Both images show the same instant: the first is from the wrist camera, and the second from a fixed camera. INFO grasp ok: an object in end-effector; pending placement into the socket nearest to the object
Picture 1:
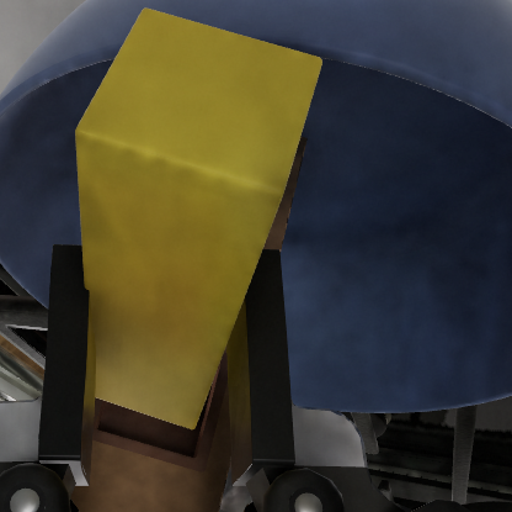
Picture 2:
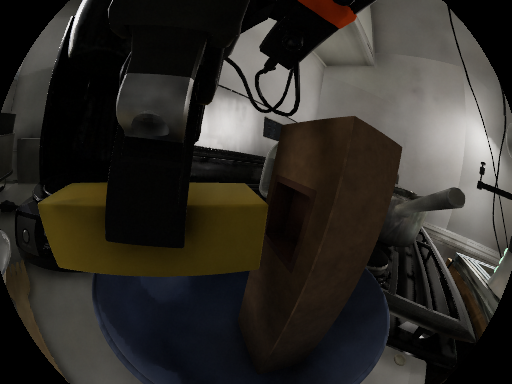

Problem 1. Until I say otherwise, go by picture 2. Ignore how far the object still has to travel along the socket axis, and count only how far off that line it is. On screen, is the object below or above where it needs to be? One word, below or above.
below

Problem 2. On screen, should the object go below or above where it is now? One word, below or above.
above

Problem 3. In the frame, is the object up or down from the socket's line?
It's down from the line in the frame.

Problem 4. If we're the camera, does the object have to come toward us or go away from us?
away from us

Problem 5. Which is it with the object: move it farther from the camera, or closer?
Move it farther from the camera, 1 mm.

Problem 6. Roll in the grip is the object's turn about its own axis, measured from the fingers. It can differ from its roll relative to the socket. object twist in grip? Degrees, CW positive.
+18°

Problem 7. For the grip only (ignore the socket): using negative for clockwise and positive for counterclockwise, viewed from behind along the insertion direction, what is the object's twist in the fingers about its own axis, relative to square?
-18°

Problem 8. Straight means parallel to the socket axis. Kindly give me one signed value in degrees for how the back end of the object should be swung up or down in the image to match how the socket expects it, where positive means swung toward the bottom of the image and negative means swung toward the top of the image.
-7°

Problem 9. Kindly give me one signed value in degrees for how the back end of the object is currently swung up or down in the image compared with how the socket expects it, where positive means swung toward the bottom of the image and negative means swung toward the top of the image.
+7°

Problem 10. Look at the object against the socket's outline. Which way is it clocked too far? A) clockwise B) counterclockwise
A
